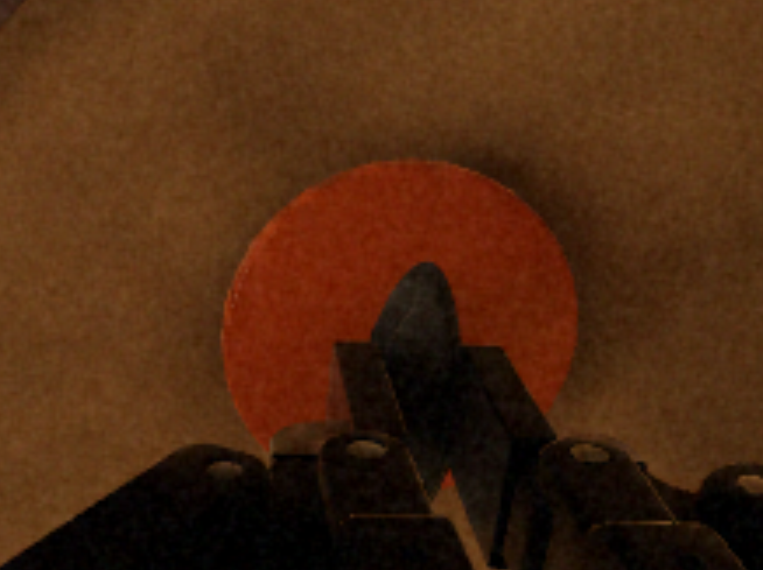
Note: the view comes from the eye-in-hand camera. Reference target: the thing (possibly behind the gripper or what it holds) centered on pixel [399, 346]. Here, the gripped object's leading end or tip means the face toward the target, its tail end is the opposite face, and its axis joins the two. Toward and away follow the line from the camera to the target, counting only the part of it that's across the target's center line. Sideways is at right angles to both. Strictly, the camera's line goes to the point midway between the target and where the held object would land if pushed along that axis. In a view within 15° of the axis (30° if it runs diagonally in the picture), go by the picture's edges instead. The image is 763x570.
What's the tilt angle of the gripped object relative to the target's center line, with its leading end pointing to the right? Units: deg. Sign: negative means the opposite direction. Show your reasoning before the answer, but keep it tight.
Leading end at [406, 404]
10 mm back along its center line: [416, 427]
If it were straight, that would be at [417, 428]
The difference has a component of 0.1 px to the right
At about 6.19 px/mm, that's 0.1 / 6.19 = 0.0 mm
Its tail end leans asin(0.0 / 10) = 0° that way
Final answer: 0

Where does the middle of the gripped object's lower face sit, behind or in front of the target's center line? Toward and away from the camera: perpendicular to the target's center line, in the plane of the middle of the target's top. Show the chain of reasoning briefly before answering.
Leading end at [406, 404], target at [399, 346]
Gap along the axis ≈ 47.4 mm
Pushed straight on, it lands at [367, 314]
Its miss has a component of 43.1 px toward the viewer
Scale that way ≈ 4.23 px/mm
Offset = 43.1 / 4.23 = 10.2 mm
Final answer: in front
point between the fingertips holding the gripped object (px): [409, 393]
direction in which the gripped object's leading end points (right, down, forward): [0.02, -0.43, 0.90]
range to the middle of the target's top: 22.2 cm
